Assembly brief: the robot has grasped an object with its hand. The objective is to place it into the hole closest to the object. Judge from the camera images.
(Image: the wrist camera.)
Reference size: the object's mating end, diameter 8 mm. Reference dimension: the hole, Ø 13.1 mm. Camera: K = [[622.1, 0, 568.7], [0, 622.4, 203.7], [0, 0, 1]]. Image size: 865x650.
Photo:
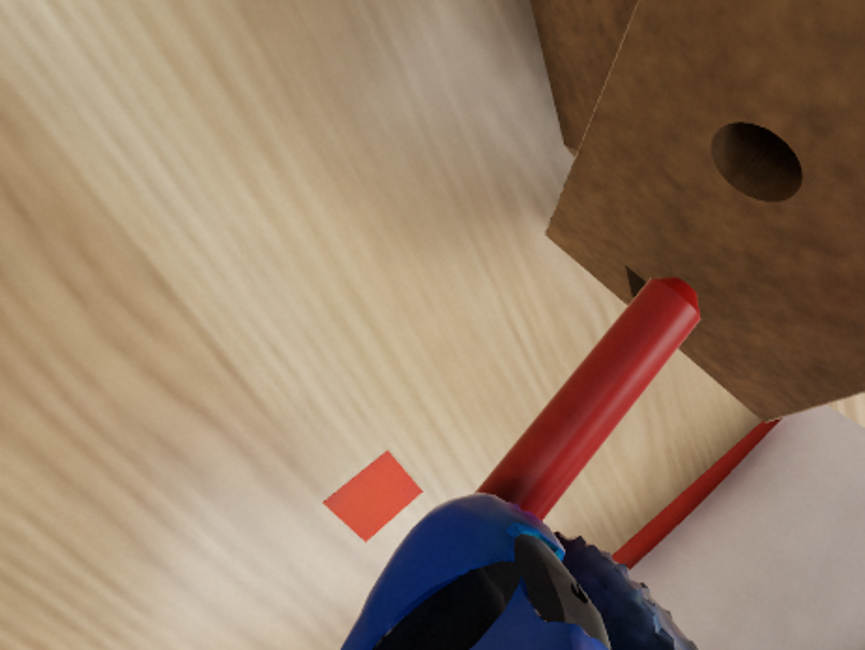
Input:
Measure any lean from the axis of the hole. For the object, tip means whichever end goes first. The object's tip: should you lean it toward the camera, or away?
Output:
away
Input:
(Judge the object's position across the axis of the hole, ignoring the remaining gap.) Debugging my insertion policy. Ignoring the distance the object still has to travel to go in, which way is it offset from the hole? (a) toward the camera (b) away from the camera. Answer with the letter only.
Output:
b
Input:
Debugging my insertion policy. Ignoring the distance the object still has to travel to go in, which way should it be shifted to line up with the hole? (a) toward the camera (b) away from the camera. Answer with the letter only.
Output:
a
